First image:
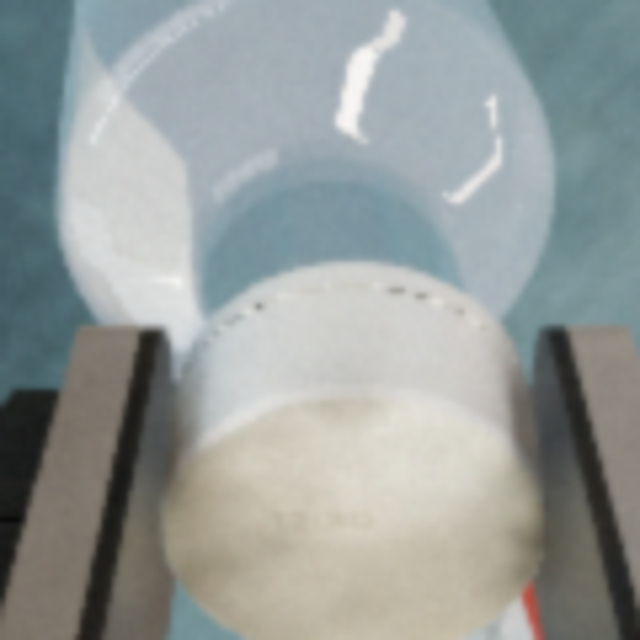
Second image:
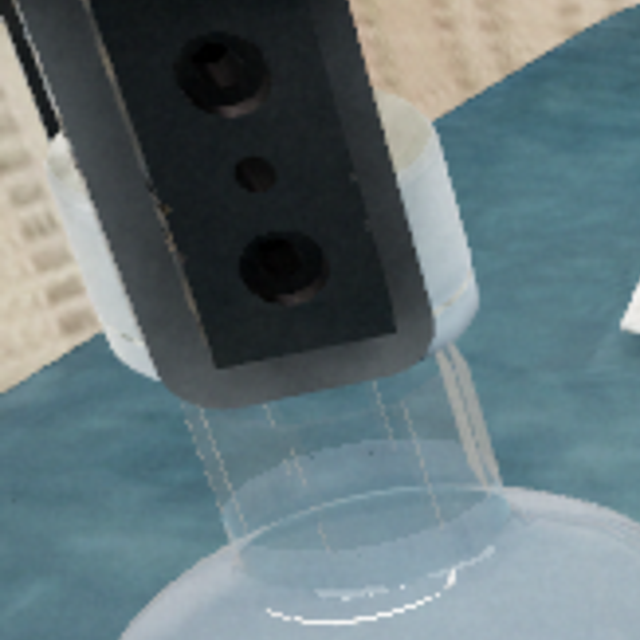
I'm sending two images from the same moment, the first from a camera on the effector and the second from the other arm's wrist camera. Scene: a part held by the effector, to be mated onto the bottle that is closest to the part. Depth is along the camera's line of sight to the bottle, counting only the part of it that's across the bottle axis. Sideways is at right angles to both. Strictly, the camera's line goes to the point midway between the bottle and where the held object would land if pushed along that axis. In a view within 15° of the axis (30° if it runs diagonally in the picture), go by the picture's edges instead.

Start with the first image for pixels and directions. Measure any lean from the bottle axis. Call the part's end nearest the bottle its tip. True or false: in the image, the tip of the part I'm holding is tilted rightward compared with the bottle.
True
